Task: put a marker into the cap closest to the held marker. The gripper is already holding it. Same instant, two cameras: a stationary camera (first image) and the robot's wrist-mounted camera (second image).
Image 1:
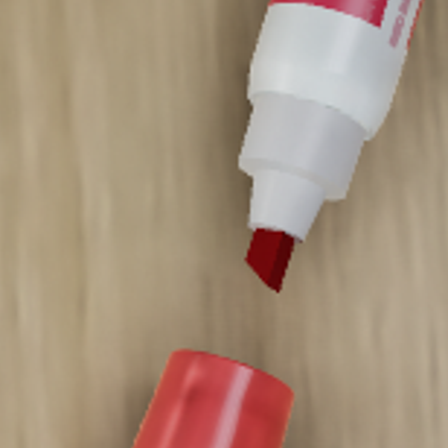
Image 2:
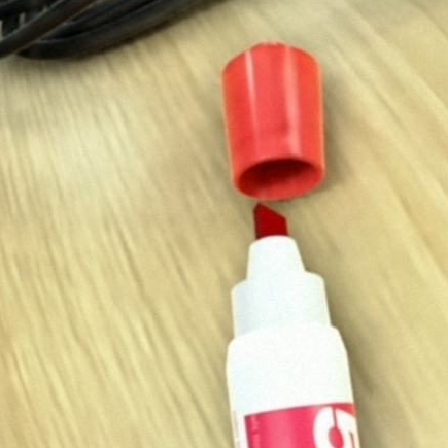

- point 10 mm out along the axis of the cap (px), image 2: (282, 232)
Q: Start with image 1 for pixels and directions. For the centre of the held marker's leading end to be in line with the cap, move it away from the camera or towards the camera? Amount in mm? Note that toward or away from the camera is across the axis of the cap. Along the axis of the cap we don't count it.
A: away, 8.0 mm
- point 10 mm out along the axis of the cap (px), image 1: (260, 291)
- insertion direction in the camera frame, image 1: [-0.30, 0.94, -0.13]
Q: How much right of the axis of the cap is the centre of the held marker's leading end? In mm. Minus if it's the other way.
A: +0.3
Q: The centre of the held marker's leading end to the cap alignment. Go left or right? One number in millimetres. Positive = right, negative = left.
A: -0.3
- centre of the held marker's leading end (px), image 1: (264, 288)
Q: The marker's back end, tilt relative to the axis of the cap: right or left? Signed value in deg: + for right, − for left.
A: -1.2
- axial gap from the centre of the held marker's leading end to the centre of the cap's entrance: 8.8 mm
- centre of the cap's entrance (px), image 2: (278, 179)
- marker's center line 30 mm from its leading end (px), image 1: (340, 39)
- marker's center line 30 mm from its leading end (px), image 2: (286, 406)
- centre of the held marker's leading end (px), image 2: (263, 206)
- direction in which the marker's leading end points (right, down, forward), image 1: [-0.28, 0.95, -0.14]
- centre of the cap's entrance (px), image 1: (233, 373)
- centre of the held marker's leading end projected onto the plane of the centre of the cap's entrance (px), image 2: (259, 157)
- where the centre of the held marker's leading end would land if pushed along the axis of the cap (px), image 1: (240, 362)
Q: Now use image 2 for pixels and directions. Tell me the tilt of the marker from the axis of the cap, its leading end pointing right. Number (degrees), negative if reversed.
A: -1.3
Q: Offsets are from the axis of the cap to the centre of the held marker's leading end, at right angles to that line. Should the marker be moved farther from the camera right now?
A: Yes
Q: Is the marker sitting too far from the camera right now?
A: No
